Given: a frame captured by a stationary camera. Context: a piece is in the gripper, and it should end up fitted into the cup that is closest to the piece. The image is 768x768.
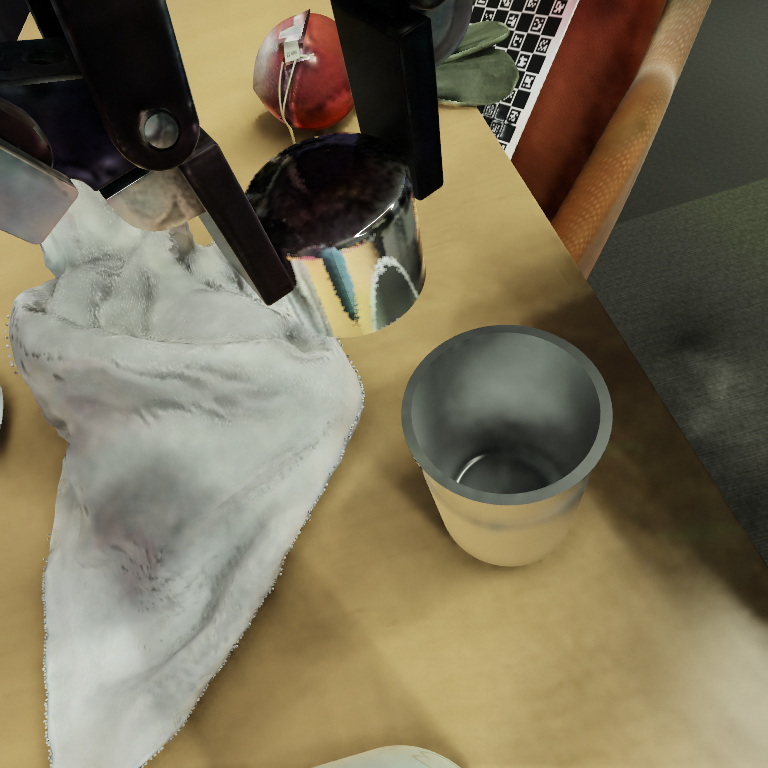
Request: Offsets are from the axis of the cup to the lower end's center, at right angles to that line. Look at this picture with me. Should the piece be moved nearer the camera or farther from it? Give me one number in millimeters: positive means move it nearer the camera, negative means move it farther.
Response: +26 mm
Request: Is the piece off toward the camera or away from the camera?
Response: away from the camera
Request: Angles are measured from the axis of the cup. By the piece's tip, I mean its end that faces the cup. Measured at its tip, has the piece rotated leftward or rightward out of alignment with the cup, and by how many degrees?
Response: Leftward, 2°
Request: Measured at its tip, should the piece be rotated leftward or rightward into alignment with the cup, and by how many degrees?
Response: Rightward, 2°
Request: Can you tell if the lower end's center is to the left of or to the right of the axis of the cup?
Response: Left
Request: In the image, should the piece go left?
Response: No
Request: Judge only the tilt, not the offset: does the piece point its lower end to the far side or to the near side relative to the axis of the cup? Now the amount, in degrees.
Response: 3° to the far side
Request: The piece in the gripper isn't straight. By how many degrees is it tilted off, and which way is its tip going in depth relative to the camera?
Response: 3°, tip away from the camera
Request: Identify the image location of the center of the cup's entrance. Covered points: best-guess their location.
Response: (501, 406)
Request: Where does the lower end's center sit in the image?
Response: (354, 279)
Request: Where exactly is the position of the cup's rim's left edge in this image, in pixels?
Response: (412, 425)
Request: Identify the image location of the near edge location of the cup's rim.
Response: (526, 493)
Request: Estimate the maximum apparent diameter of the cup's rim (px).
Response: 188
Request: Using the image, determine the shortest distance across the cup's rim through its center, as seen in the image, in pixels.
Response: 160
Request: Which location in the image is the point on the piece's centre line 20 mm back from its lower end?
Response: (335, 220)
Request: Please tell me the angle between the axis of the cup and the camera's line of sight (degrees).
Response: 29
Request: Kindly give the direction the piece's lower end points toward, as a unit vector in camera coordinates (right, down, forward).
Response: [0.17, 0.49, 0.85]
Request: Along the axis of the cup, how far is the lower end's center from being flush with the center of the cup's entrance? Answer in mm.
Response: 35 mm
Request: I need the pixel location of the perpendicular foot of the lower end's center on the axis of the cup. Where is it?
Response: (500, 330)
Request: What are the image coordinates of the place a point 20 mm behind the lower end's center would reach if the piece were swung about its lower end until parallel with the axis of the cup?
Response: (332, 218)
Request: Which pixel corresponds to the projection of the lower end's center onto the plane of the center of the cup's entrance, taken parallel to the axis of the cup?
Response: (382, 356)
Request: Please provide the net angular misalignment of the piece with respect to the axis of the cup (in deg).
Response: 3
